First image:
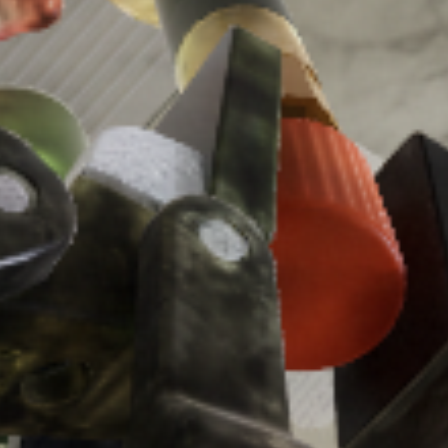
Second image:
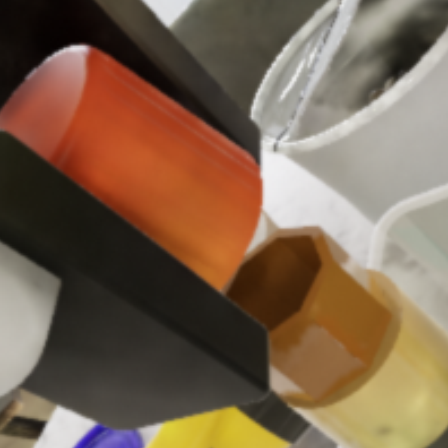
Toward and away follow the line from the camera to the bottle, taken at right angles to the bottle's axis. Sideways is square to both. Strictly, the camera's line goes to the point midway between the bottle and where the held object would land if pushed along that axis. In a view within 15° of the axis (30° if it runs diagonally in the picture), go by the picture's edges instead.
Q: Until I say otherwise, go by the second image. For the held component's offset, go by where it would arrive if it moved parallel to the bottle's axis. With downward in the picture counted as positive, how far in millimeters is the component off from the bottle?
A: +2.2 mm
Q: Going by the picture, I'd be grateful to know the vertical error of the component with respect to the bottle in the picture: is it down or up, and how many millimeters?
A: Down, 2.2 mm
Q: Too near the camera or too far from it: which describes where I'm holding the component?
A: Too near the camera.
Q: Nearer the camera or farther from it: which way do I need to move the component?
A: Farther from it.
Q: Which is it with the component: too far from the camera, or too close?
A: Too close to the camera, 1.0 mm.
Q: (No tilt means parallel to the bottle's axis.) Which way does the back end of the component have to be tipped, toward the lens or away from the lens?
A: Away from the lens
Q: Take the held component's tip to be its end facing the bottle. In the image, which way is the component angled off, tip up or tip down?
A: Tip up
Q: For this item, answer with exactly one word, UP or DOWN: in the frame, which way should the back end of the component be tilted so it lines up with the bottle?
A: UP
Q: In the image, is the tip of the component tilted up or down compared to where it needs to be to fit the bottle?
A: up
